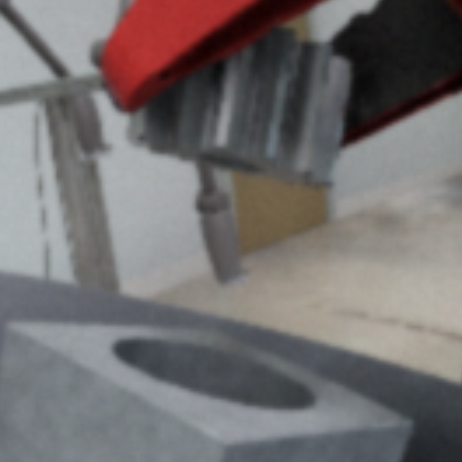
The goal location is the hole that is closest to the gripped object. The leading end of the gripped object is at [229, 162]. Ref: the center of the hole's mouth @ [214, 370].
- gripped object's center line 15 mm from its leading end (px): [241, 93]
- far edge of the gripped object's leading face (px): [229, 171]
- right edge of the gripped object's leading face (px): [331, 188]
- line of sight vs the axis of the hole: 77°
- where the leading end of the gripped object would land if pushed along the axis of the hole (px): [187, 357]
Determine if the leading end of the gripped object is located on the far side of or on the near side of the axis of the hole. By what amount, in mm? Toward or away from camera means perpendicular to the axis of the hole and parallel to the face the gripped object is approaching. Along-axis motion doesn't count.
Hard to tell from this view: somewhere between 1 mm to the near side and 13 mm to the far side. A closer look or another angle would help.
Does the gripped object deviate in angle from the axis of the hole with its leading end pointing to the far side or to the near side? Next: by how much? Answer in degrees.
1° to the near side
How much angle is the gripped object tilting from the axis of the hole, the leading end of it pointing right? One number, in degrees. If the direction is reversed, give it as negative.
1
